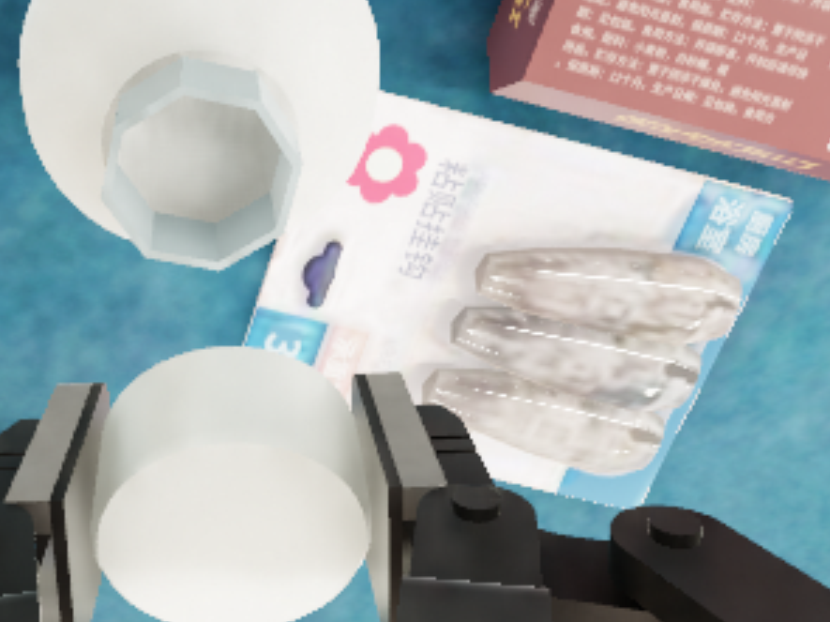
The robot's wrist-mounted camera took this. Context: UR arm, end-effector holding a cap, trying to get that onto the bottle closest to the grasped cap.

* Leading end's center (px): [230, 448]
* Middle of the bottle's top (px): [200, 182]
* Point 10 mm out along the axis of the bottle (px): [201, 211]
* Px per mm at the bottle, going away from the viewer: 6.2
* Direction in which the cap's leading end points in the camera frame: [-0.04, -0.51, 0.86]
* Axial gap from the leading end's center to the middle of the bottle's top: 24.6 mm
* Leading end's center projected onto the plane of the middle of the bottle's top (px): [226, 352]
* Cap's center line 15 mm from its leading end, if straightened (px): [233, 522]
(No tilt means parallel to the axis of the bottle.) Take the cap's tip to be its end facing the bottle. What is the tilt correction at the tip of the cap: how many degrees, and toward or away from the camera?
5° away from the camera
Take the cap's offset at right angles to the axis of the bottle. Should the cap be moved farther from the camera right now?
No
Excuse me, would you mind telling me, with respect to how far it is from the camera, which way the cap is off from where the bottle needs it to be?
Too far from the camera
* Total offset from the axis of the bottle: 30.2 mm
